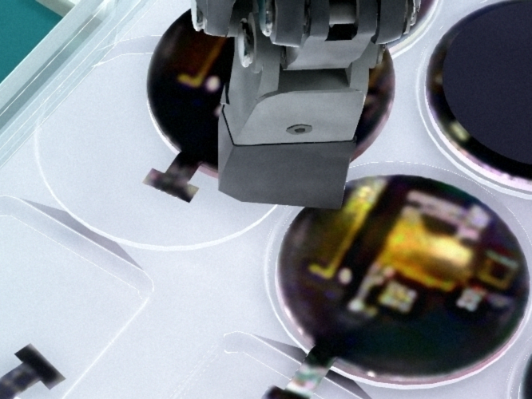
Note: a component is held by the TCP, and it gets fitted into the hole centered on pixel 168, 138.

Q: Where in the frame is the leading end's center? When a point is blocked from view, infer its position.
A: (270, 88)

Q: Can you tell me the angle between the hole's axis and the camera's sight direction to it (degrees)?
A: 38

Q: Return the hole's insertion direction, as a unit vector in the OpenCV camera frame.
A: [-0.04, 0.58, 0.82]

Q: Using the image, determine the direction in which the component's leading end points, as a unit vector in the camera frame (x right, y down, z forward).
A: [0.05, 0.56, 0.83]

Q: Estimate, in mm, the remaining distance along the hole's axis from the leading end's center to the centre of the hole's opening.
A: 6.6 mm

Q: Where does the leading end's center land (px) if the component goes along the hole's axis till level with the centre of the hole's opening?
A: (268, 111)

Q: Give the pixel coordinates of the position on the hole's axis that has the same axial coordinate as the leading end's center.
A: (169, 116)

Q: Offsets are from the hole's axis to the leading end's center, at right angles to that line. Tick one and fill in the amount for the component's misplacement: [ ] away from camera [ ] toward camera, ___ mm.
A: Away from camera, 8.2 mm

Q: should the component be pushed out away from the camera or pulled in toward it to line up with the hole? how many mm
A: pulled in toward the camera, 8.2 mm

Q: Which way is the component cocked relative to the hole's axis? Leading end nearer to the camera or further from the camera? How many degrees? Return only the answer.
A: 2° further

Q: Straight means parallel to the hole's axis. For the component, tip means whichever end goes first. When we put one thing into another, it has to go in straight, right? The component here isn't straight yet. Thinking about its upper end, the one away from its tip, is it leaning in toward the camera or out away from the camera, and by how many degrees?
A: In toward the camera, 2 degrees.
